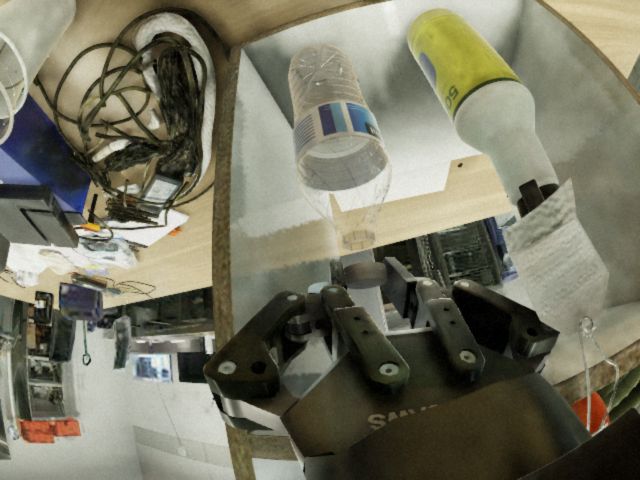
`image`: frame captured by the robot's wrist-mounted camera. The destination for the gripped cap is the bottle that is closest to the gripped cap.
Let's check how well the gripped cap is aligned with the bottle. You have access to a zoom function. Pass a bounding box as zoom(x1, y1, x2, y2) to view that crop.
zoom(310, 200, 410, 300)
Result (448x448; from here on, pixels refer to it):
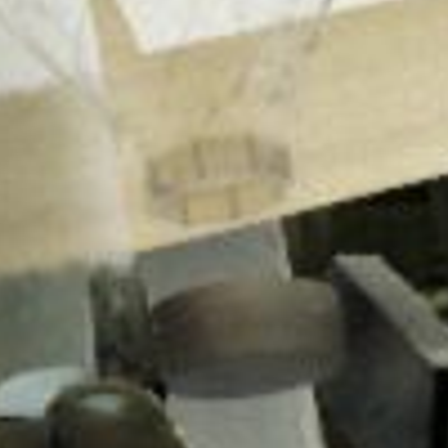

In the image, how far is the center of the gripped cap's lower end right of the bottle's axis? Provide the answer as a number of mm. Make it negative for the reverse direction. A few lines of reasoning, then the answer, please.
Leading end at (240, 309), bottle at (220, 201)
Gap along the axis ≈ 15.5 mm
Pushed straight on, it lands at (219, 201)
Its miss has a component of 0.8 px left
Scale that way ≈ 7.29 px/mm
Offset = 0.8 / 7.29 = 0.1 mm
Answer: -0.1

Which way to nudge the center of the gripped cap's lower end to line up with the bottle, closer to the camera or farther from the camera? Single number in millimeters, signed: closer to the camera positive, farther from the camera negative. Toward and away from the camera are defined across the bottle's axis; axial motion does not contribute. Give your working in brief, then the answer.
Leading end at (240, 309), bottle at (220, 201)
Gap along the axis ≈ 15.5 mm
Pushed straight on, it lands at (219, 201)
Its miss has a component of 1.0 px closer to the camera
Scale that way ≈ 2.42 px/mm
Offset = 1.0 / 2.42 = 0.4 mm
Answer: -0.4

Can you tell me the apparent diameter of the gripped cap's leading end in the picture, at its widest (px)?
198 px

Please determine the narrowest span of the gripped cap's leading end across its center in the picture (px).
57 px

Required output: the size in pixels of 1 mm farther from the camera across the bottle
2.4

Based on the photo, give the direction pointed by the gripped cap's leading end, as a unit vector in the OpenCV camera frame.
[-0.07, -0.92, 0.40]
